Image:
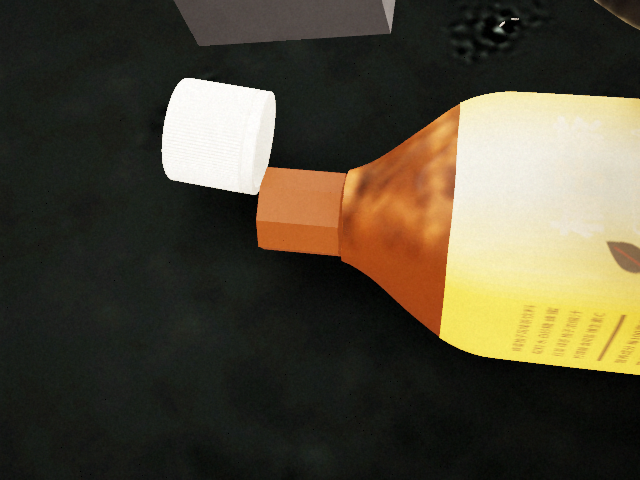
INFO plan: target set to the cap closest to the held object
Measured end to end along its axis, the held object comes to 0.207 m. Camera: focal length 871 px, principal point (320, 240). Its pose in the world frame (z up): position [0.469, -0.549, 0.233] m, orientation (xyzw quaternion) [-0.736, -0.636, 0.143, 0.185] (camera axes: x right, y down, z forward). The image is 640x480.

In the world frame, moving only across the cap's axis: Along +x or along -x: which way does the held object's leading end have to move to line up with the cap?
-x
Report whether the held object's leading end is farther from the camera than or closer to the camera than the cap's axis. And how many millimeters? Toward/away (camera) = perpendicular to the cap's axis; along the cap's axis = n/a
4.2 mm closer
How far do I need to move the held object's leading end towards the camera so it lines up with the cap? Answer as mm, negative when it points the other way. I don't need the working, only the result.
-4.2
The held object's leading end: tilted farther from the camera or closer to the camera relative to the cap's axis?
farther
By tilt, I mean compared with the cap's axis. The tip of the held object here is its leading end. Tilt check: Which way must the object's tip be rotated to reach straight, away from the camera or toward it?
The tip must be rotated 3° toward the camera.
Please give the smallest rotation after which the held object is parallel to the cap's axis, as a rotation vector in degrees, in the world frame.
[-5, 2, -3]
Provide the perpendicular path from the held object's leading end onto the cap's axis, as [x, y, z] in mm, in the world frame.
[-16.3, 5.8, 5.2]
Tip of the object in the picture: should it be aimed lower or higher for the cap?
higher
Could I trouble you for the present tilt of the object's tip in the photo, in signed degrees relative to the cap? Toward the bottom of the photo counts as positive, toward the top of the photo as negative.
+5°
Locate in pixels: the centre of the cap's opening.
(264, 143)
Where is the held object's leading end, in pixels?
(265, 208)
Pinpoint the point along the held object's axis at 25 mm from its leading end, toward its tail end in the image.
(355, 216)
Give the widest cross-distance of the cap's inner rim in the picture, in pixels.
89
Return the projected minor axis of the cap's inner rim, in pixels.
14
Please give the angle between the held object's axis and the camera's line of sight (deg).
78
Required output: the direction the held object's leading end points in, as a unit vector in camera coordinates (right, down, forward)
[-0.99, -0.09, 0.14]
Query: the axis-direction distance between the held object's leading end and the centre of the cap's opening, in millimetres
4.2
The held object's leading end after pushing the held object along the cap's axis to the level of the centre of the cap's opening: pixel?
(250, 206)
